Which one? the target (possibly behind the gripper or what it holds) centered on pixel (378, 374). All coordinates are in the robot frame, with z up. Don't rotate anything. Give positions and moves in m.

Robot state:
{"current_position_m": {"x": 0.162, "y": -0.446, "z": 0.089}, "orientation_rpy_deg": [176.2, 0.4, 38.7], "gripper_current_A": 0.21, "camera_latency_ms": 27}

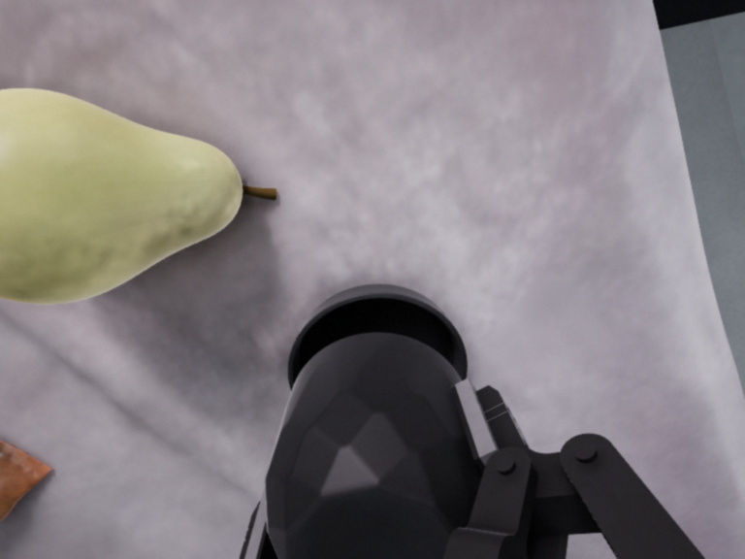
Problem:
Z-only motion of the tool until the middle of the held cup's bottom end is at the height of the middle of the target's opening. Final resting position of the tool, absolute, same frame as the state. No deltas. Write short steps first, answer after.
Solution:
Now at {"x": 0.162, "y": -0.446, "z": 0.089}
Move by {"x": 0.000, "y": 0.000, "z": -0.022}
x: 0.162 + 0.000 = 0.162
y: -0.446 + 0.000 = -0.446
z: 0.089 - 0.022 = 0.067
=> {"x": 0.162, "y": -0.446, "z": 0.067}
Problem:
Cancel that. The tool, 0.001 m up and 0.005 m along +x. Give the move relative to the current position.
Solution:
{"x": 0.005, "y": 0.000, "z": 0.001}
